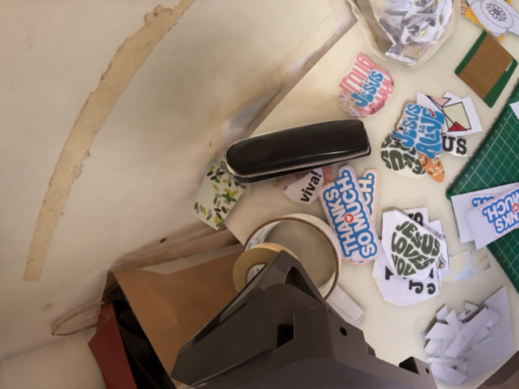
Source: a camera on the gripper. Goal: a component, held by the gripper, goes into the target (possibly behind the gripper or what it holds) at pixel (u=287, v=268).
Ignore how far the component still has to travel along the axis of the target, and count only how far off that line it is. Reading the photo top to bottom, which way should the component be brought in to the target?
Toward the bottom

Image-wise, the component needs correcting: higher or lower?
Lower

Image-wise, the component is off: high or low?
High

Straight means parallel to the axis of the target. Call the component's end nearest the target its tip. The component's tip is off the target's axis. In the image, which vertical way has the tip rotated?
Up

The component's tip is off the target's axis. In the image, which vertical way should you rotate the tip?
Down

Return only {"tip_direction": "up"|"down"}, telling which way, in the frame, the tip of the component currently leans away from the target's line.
{"tip_direction": "up"}

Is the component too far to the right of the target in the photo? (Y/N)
N

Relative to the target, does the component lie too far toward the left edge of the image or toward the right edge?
It lies too far toward the left edge.

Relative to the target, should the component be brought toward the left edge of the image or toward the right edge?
It should be brought toward the right edge.

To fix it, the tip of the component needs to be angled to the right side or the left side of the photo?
It needs to be angled to the left side.

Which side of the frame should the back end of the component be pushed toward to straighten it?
Right

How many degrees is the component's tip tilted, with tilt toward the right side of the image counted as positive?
6°
